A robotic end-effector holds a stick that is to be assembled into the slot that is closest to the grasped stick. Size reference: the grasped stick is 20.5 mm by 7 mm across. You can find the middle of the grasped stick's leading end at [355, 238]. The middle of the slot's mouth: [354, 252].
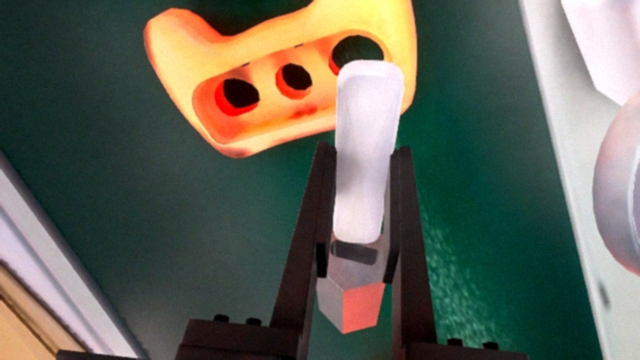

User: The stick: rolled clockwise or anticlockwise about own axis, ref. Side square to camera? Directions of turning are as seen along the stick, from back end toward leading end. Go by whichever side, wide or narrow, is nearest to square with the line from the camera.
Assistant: anticlockwise
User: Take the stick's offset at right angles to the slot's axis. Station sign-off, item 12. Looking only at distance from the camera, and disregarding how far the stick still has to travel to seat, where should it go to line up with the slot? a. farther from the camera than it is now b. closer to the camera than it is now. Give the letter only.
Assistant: b
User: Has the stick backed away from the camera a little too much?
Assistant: Yes
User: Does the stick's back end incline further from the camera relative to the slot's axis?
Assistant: yes
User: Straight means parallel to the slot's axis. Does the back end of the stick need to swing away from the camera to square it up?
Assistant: No
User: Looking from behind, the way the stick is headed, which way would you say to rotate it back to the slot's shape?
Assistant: Clockwise.
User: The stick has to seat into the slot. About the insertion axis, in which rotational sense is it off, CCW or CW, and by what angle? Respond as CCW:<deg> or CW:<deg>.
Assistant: CCW:11
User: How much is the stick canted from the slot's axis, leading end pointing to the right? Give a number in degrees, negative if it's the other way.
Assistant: -1
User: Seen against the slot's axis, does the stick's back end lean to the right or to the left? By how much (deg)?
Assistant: 1 deg right
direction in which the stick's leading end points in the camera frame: [0.01, 0.69, 0.73]
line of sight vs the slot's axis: 26 deg
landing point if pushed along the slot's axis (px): [355, 247]
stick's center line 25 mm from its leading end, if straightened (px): [357, 208]
